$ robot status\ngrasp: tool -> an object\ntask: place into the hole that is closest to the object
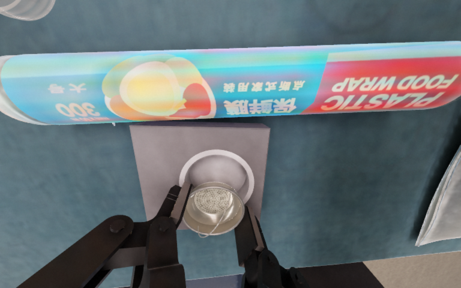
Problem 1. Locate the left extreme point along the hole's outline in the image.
(184, 181)
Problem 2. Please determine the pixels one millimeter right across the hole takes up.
1.1
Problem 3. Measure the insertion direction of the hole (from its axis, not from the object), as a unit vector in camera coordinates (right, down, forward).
[-0.03, -0.29, 0.95]
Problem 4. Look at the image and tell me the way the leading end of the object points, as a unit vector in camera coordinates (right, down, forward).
[-0.08, -0.35, 0.93]
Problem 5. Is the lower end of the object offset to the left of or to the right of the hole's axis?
left
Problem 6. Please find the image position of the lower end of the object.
(213, 199)
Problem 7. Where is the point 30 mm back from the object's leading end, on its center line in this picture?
(212, 230)
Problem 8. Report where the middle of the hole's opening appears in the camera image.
(217, 184)
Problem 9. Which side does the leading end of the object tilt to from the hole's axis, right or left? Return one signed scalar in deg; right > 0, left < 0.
-3.2
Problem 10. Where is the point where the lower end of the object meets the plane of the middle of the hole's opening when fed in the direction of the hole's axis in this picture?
(214, 198)
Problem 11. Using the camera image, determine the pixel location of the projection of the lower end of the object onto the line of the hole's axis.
(216, 185)
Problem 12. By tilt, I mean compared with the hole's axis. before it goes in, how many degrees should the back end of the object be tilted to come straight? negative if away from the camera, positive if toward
+2.8°
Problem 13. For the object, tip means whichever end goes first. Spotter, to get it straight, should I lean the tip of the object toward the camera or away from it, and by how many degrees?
Away from the camera, 2.8°
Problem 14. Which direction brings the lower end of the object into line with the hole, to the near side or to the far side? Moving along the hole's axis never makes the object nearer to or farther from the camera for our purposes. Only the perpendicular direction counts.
near side
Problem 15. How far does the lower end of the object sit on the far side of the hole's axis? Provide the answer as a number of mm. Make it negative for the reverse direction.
+14.7
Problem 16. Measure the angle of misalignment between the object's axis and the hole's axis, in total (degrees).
4.2°
